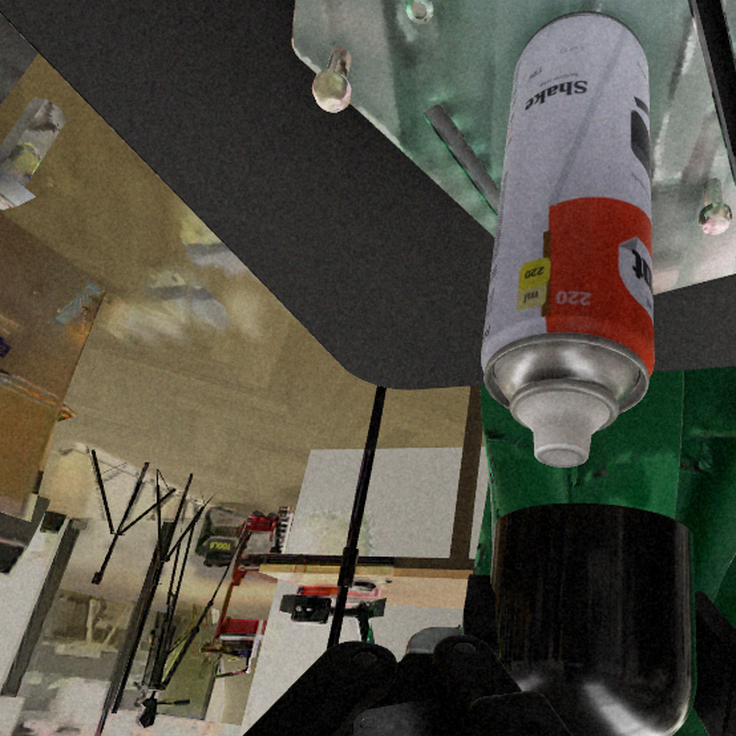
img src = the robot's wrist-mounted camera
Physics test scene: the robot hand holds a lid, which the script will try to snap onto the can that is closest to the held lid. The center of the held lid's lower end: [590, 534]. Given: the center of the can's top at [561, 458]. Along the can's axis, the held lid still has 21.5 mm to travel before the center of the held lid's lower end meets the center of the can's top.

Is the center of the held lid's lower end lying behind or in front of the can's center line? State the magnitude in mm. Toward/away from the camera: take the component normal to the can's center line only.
behind, 2.4 mm
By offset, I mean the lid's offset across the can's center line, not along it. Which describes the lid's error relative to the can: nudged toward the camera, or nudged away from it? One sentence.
It's nudged away from the camera.
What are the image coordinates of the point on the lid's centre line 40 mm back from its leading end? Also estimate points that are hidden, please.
[586, 690]
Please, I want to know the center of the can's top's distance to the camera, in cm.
17.3 cm
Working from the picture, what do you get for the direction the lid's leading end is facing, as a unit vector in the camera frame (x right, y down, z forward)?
[0.10, -0.91, 0.41]
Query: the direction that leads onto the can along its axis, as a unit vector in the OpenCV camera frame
[0.10, -0.91, 0.40]
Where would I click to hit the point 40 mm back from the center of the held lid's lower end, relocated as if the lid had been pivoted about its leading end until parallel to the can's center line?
[586, 691]
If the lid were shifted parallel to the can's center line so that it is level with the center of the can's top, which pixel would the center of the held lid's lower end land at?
[592, 462]
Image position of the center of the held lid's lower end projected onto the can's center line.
[557, 530]
